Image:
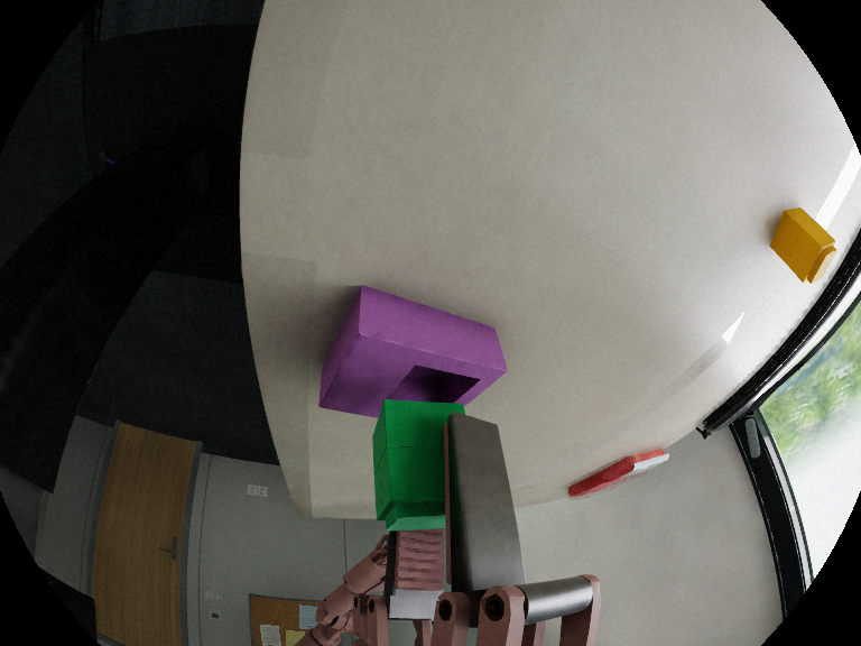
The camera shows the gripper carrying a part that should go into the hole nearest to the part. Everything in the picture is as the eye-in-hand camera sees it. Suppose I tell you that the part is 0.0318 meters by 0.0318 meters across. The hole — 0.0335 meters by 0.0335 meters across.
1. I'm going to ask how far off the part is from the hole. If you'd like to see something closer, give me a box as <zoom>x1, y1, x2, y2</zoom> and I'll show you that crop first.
<zoom>260, 280, 570, 590</zoom>
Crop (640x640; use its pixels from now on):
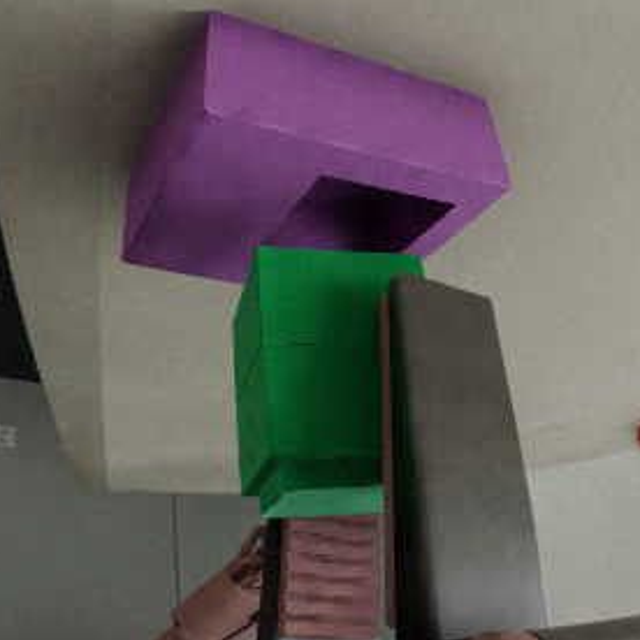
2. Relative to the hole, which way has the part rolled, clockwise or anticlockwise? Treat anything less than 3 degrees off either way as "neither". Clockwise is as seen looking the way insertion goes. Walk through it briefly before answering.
Across its leading end, its midline runs from (242, 288) to (394, 294)
Matched to the hole, that would run from (247, 279) to (387, 302)
So it's rolled about 13° anticlockwise
Final answer: anticlockwise
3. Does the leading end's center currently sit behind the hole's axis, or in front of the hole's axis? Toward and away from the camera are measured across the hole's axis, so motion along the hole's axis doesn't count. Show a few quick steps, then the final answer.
Leading end at (321, 292), hole at (353, 230)
Gap along the axis ≈ 16.8 mm
Pushed straight in, it lands at (314, 222)
Its miss has a component of 12.0 px toward the viewer
Scale that way ≈ 2.28 px/mm
Offset = 12.0 / 2.28 = 5.3 mm
Final answer: in front
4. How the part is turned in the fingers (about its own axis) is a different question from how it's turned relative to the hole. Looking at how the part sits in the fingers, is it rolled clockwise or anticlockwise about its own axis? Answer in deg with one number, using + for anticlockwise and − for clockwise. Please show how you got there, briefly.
Across its leading end, its midline runs from (242, 288) to (394, 294)
Square in the fingers, that would run from (248, 279) to (386, 303)
So it's rolled about 14° anticlockwise
Final answer: 14
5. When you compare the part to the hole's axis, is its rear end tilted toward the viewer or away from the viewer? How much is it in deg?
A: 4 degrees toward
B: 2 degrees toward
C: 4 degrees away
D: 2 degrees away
A
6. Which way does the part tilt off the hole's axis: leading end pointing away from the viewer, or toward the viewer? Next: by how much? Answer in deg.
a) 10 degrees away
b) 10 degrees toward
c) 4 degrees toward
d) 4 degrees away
d
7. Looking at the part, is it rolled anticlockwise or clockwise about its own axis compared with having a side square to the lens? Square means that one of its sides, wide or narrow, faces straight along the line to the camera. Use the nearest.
clockwise
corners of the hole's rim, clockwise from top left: (321, 174), (457, 204), (377, 272), (254, 252)
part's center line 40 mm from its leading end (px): (344, 485)
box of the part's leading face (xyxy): [232, 245, 421, 328]
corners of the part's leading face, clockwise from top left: (256, 245), (421, 253), (371, 328), (232, 323)
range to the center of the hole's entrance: 14.7 cm
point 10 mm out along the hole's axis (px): (358, 270)
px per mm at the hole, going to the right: 4.5
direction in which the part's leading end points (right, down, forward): [-0.13, -0.68, 0.72]
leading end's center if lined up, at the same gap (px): (362, 298)
